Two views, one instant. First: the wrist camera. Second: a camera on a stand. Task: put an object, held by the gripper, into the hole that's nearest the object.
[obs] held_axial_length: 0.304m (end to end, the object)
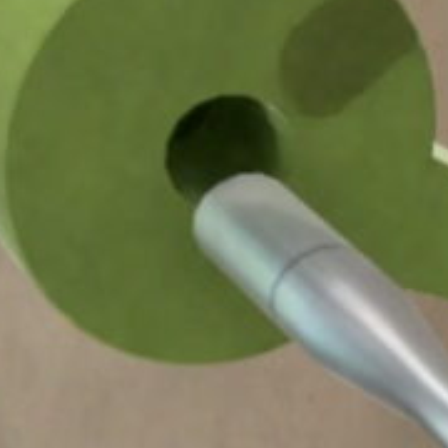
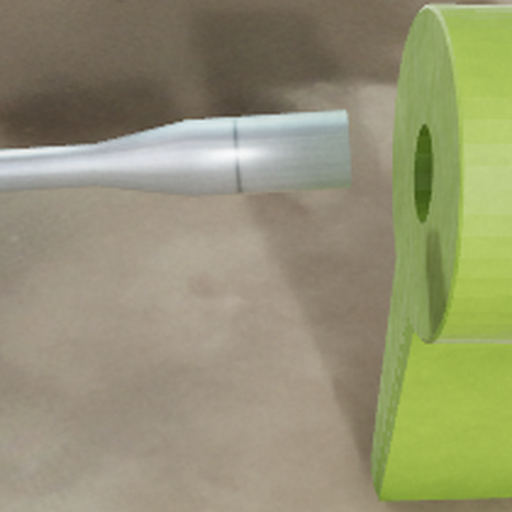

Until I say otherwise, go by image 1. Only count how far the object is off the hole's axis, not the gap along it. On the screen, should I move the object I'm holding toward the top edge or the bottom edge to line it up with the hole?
top
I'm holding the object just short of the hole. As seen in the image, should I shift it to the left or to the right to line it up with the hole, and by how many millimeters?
To the right, 4 mm
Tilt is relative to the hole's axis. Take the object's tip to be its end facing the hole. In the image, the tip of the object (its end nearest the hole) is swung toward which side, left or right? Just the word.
left
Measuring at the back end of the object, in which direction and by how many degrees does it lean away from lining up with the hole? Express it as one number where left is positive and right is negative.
-6°
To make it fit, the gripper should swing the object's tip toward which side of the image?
Right
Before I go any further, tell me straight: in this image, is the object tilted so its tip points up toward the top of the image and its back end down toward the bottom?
Yes
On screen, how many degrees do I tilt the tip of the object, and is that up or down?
8°, down
